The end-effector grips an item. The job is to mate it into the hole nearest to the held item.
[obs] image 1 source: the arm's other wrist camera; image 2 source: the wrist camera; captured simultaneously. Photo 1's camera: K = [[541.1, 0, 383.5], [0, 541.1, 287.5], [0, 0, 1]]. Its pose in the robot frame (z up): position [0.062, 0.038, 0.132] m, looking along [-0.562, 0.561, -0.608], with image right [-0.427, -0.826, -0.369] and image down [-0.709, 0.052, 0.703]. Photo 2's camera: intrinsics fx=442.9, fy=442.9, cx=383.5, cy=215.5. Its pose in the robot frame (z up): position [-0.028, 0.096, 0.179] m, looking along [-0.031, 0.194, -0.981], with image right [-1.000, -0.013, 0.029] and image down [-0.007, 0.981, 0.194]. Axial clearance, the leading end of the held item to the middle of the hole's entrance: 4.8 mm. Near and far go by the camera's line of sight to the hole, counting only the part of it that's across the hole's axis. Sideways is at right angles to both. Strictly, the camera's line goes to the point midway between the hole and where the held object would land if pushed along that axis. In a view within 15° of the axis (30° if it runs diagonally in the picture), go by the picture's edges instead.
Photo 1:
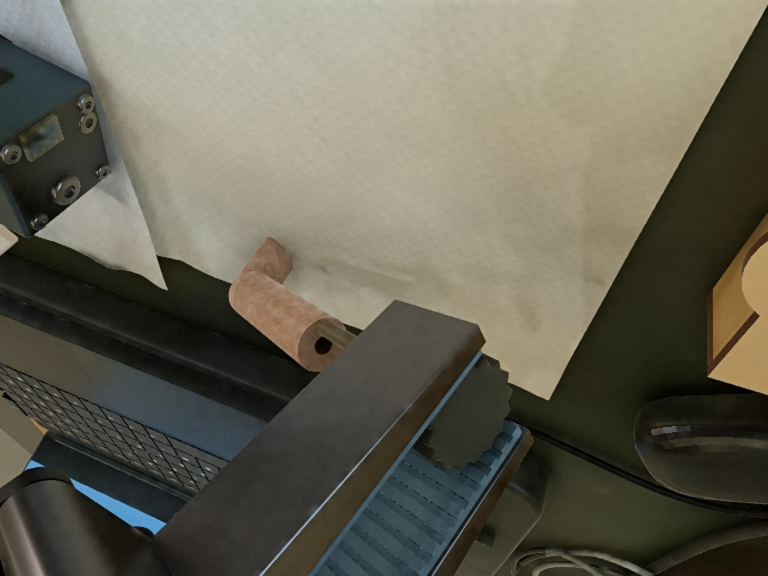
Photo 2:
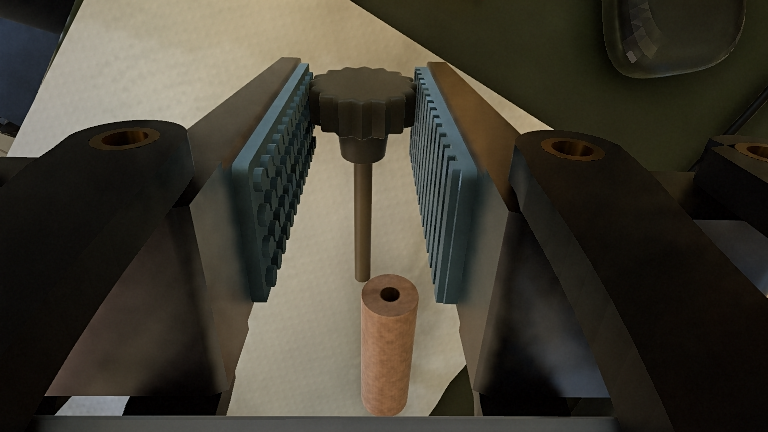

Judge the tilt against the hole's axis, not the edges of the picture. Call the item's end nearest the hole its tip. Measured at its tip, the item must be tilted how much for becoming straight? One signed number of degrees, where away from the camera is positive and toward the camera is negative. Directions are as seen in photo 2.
+1.7°

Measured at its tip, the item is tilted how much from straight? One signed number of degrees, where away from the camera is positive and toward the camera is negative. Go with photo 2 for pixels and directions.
-1.7°

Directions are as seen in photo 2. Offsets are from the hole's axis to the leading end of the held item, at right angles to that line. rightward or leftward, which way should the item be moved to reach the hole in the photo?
rightward

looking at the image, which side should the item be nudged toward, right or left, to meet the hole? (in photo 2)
right

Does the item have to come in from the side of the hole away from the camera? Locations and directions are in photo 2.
Yes
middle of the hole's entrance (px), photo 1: (323, 345)
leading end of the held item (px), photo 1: (323, 326)
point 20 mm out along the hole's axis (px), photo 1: (359, 370)
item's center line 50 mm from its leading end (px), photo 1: (440, 396)
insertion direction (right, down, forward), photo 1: [-0.58, -0.27, 0.77]
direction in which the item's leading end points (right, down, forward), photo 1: [-0.60, -0.25, 0.76]
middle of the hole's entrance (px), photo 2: (389, 294)
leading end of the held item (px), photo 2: (362, 277)
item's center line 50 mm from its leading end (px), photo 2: (363, 123)
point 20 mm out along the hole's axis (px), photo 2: (392, 245)
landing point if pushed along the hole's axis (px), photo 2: (362, 288)
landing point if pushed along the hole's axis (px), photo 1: (315, 321)
